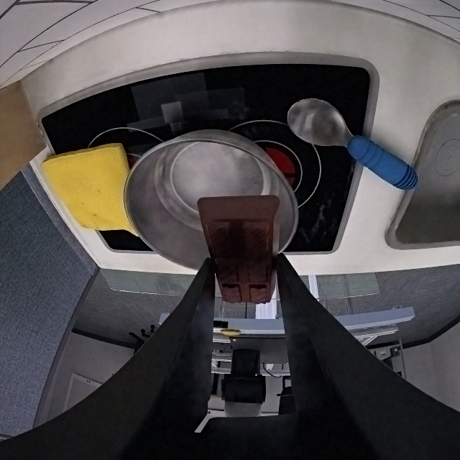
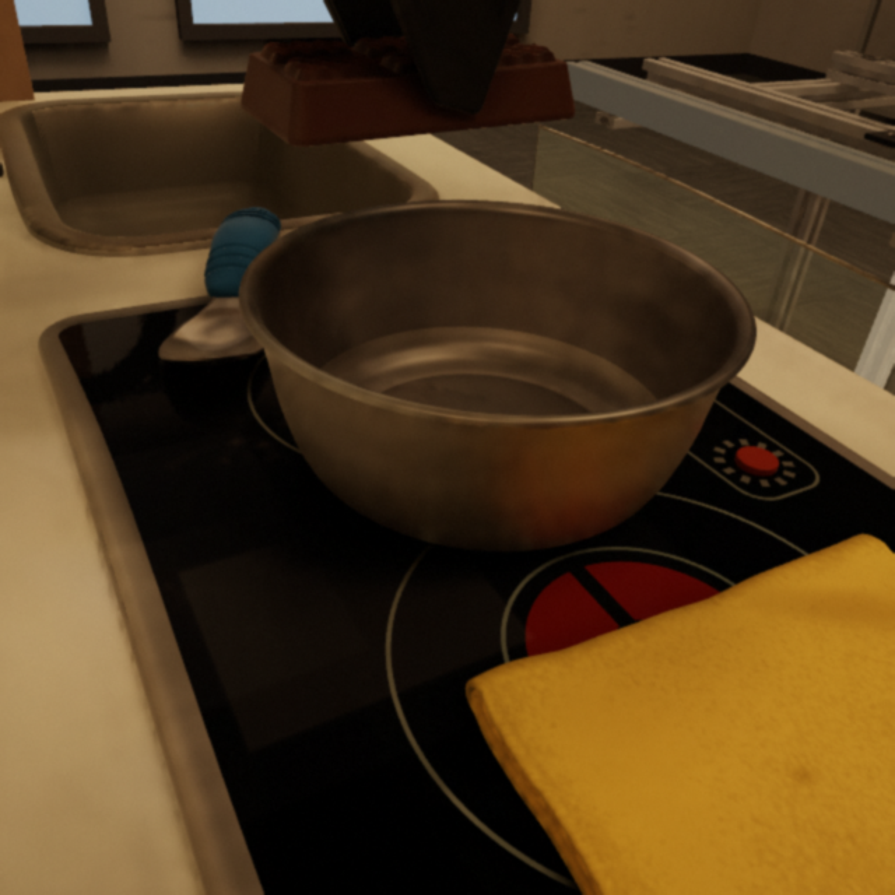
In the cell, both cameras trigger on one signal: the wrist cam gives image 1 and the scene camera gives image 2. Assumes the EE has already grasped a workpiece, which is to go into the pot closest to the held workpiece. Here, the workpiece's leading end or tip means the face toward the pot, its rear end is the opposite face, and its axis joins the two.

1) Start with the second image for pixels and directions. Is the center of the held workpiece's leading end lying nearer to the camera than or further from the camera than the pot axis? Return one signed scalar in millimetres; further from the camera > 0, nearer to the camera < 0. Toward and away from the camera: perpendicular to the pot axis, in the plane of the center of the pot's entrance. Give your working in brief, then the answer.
The second image: leading end at [411, 112], pot at [498, 283]
The first image: leading end at [243, 251], pot at [207, 222]
Let g be the gap along the axis, d the offset away from the second image's camera, and s the offset to the right in the second image
s ≈ -23.1 mm
In the second image it looks 36.5 mm out along the axis: 0.92 g + 0.4 d + 0.03 s = 36.5
In the first image it looks 21.0 mm across the axis (right is positive): 0.98 d - 0.21 s = 21.0
Solving: g = 33.3 mm, d = 16.5 mm
Answer: 16.5
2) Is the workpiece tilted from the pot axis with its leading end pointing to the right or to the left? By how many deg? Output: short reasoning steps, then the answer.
Leading end at [411, 112]
10 mm back along its center line: [412, 65]
If it were straight, that would be at [413, 65]
The difference has a component of 0.7 px to the left
At about 4.48 px/mm, that's 0.7 / 4.48 = 0.2 mm
Its rear end leans asin(0.2 / 10) = 1° that way, so its leading end points to the right
Answer: 1 degree right
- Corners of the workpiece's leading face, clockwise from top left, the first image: [195, 197], [280, 194], [275, 287], [220, 287]
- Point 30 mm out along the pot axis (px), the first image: [199, 259]
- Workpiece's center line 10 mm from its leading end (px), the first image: [242, 267]
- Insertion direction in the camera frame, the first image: [0.09, -0.72, 0.69]
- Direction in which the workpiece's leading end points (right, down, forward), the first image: [0.09, -0.71, 0.70]
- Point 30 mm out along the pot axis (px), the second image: [512, 154]
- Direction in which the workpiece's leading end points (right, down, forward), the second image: [-0.05, 0.81, 0.58]
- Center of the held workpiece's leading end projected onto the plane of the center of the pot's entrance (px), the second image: [406, 250]
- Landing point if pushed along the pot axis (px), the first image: [246, 208]
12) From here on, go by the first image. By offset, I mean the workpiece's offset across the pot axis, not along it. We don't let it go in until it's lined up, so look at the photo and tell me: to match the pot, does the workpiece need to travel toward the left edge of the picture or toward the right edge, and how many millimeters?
Toward the left edge, 22.9 mm
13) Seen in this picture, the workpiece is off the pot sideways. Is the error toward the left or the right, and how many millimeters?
Toward the right, 22.9 mm
